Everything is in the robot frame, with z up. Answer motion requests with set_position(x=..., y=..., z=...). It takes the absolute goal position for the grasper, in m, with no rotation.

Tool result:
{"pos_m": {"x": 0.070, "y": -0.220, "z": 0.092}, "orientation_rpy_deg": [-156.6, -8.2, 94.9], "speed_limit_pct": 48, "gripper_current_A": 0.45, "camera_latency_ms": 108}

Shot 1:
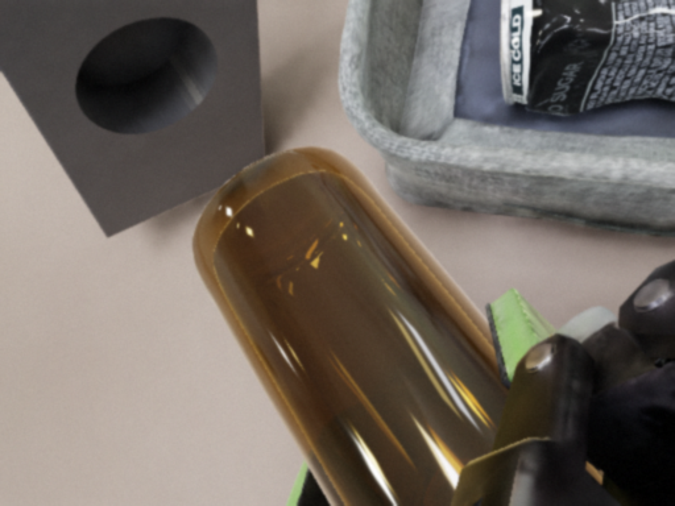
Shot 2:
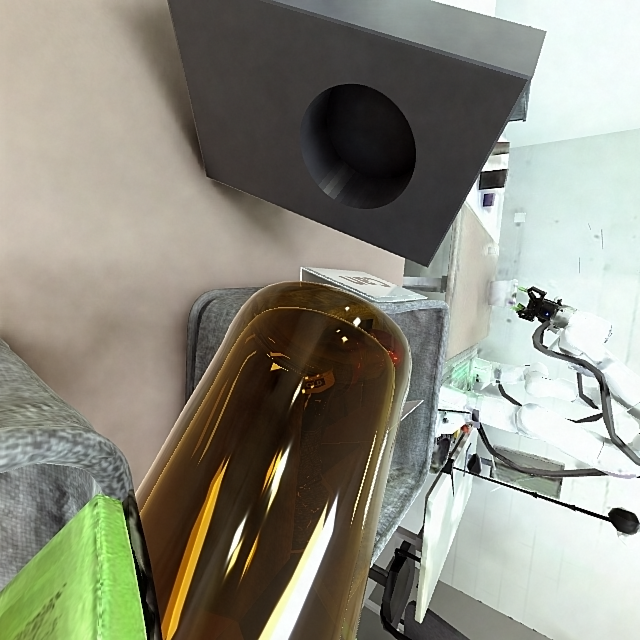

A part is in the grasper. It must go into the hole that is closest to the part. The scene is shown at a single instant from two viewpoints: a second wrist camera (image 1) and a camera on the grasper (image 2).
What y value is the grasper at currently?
-0.220
